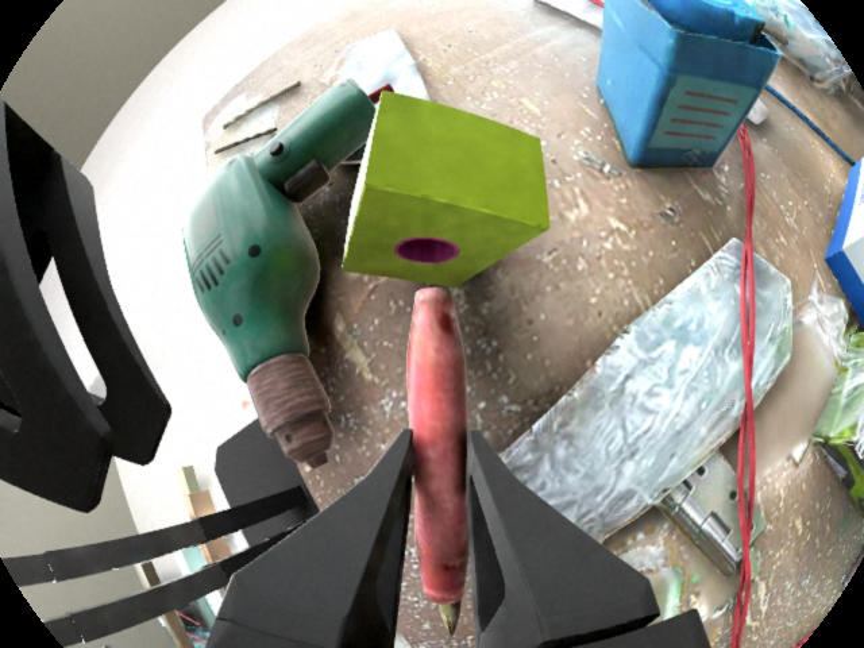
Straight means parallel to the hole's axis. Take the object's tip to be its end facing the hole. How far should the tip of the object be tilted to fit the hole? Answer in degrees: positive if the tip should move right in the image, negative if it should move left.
+5°
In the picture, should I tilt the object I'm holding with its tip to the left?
No
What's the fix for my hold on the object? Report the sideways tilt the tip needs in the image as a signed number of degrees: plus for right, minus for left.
5°
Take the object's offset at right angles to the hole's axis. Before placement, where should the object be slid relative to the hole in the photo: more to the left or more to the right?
It should be slid more to the left.
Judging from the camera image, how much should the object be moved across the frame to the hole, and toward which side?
3.1 mm toward the left
